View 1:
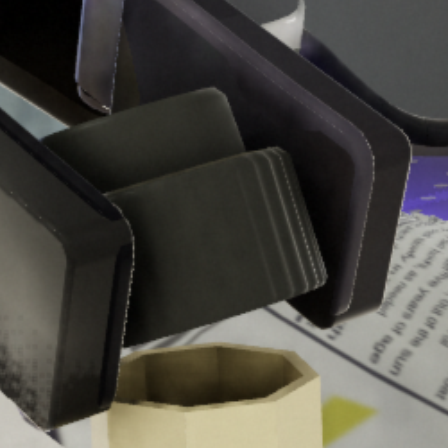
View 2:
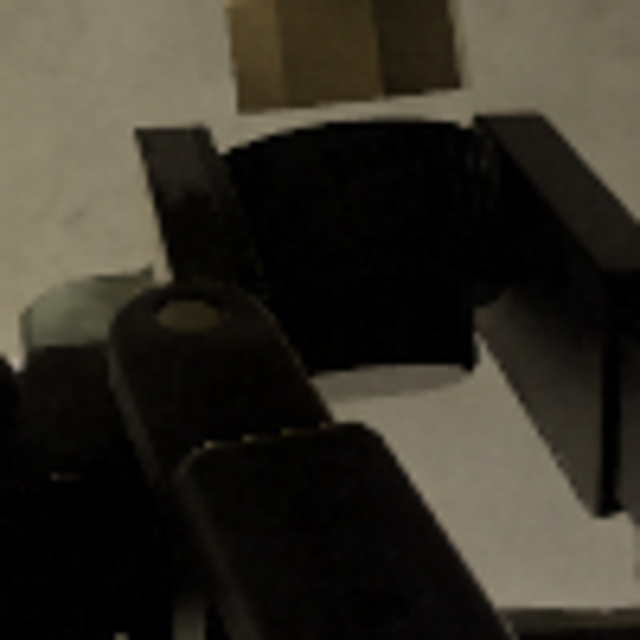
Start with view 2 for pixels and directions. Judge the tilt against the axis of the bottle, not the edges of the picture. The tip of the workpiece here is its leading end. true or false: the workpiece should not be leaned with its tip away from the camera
true
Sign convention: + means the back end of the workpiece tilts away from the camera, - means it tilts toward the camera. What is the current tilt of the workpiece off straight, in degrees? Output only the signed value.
-19
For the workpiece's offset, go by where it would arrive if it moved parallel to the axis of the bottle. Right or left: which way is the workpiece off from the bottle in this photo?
It's off to the left.
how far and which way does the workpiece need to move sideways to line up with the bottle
2 mm right
